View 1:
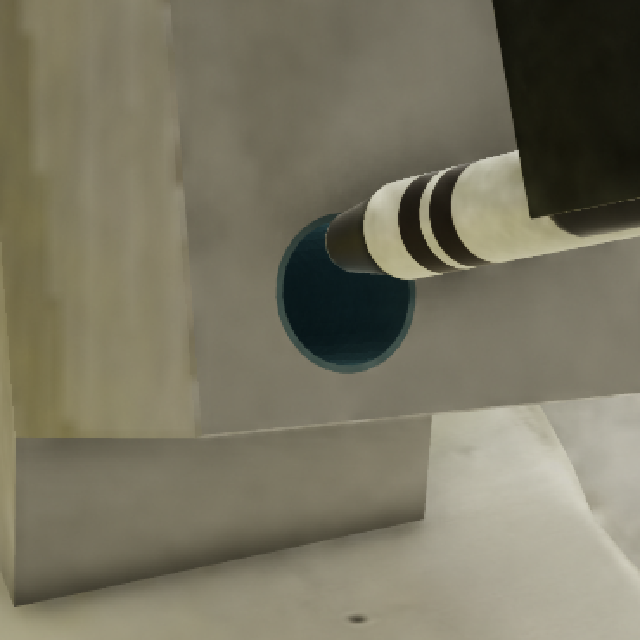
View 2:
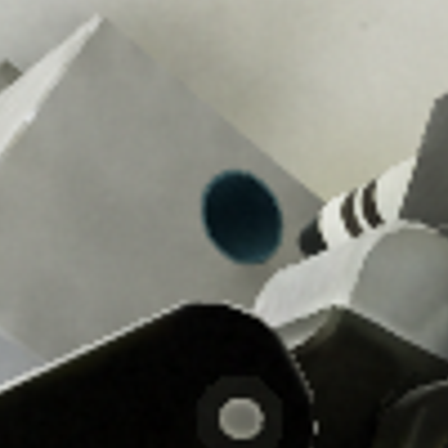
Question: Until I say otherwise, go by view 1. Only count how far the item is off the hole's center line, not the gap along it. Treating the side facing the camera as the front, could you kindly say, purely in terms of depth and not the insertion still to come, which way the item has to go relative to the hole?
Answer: Toward the back
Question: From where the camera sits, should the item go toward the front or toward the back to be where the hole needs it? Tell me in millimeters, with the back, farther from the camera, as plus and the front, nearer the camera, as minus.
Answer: +6 mm
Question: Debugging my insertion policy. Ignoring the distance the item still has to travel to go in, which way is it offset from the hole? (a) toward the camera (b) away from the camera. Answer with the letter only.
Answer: a
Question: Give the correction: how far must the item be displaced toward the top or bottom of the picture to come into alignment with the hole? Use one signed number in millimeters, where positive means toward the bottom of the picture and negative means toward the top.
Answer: +4 mm
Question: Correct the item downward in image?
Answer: Yes
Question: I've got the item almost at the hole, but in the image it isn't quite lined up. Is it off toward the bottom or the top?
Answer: top
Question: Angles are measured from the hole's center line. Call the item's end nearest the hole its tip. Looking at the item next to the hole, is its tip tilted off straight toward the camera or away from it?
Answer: Its tip is tilted off toward the camera.
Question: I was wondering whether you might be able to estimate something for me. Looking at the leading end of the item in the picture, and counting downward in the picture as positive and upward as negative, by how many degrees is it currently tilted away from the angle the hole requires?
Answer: +3°
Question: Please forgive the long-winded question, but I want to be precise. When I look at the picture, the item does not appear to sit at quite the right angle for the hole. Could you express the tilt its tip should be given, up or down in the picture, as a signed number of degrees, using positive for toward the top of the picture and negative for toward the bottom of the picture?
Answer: +3°
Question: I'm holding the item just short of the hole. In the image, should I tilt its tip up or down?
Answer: Up
